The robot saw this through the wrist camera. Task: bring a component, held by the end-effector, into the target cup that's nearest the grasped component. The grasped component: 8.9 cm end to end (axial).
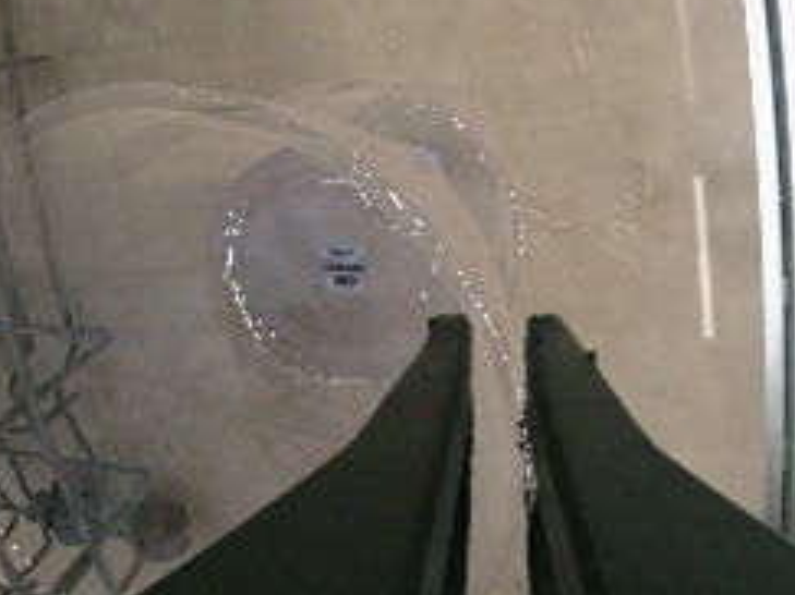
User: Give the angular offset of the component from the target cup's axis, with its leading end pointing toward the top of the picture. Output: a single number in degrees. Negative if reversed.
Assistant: -7
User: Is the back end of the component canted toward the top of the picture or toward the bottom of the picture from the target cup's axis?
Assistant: up
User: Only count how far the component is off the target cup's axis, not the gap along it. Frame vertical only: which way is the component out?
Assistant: Toward the top
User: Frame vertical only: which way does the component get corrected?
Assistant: Toward the bottom
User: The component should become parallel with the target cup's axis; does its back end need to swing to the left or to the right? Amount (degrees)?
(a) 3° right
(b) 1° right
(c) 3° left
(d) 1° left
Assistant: c
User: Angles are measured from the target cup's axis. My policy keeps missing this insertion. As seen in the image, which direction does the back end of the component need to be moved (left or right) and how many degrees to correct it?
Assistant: Left, 3 degrees
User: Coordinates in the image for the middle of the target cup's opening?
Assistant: [360, 242]
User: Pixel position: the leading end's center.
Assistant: [347, 263]
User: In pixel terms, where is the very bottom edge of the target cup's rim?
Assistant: [370, 378]
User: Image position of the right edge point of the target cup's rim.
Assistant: [516, 248]
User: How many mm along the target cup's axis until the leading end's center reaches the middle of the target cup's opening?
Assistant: 20.6 mm
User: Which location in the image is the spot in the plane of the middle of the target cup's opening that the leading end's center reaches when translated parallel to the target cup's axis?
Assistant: [369, 234]
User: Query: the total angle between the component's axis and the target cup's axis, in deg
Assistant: 7
